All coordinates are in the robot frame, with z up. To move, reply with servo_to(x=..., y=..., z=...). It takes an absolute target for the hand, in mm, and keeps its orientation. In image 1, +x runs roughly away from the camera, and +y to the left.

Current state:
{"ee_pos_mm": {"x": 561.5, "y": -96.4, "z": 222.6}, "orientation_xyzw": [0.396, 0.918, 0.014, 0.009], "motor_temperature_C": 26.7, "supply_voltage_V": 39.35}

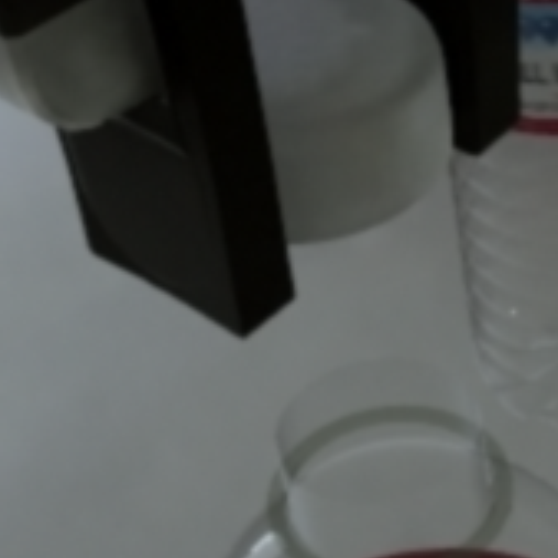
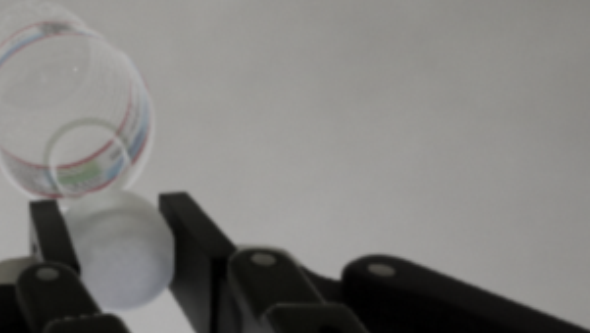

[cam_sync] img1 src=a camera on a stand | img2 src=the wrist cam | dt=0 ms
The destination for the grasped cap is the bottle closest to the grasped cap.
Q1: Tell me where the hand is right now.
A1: {"x": 561.5, "y": -96.4, "z": 222.6}

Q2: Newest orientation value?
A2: [0.396, 0.918, 0.014, 0.009]

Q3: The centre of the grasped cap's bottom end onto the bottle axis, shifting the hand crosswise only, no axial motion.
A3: servo_to(x=556.2, y=-98.5, z=222.6)
